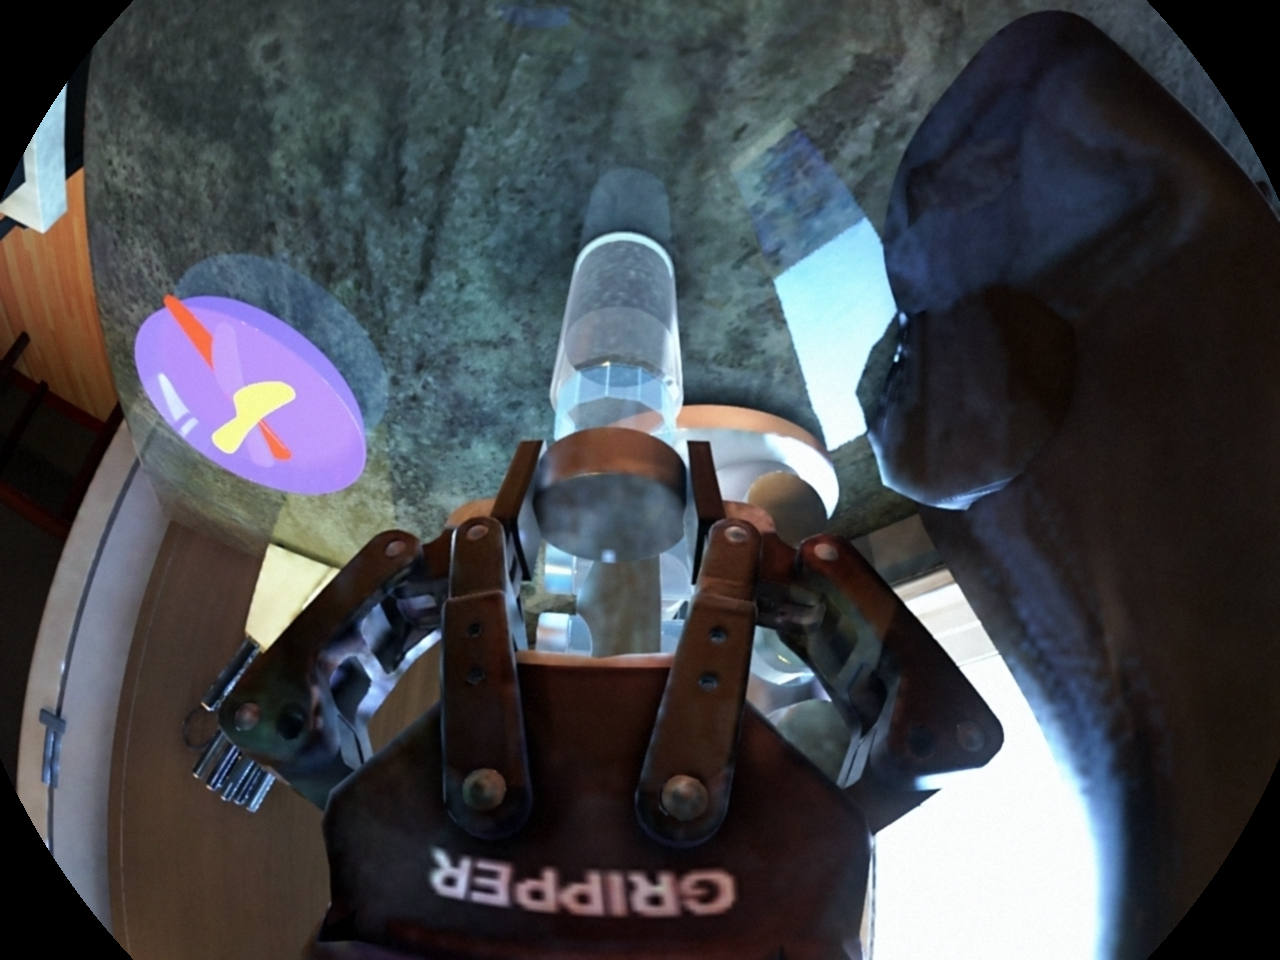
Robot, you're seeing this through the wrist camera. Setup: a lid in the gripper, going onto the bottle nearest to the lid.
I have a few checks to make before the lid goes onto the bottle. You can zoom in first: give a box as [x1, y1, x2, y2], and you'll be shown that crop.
[460, 360, 720, 620]
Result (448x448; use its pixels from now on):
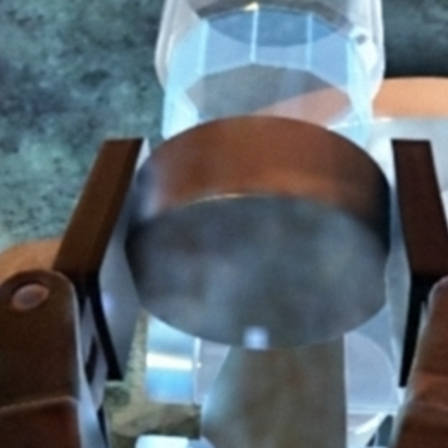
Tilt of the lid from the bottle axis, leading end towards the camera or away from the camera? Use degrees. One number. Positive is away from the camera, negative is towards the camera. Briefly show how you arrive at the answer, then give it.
If it were straight, the lid would be seen about 57° from end-on
It's seen about 51° from end-on
Its back end leans 57 - 51 = 6° towards the camera, so its leading end points away from the camera
Answer: 6
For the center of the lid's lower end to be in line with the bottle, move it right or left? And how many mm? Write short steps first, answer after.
Leading end at [262, 204], bottle at [265, 129]
Gap along the axis ≈ 15.3 mm
Pushed straight on, it lands at [266, 131]
Its miss has a component of 0.8 px right
Scale that way ≈ 5.73 px/mm
Offset = 0.8 / 5.73 = 0.1 mm
Answer: left, 0.1 mm
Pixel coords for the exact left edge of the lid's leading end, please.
[133, 198]
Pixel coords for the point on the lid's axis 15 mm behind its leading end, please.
[258, 280]
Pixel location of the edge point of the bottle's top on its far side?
[262, 188]
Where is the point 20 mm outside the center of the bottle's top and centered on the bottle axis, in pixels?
[260, 228]
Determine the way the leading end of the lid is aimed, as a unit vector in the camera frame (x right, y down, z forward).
[0.00, -0.78, 0.63]
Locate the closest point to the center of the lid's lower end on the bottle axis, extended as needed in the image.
[261, 203]
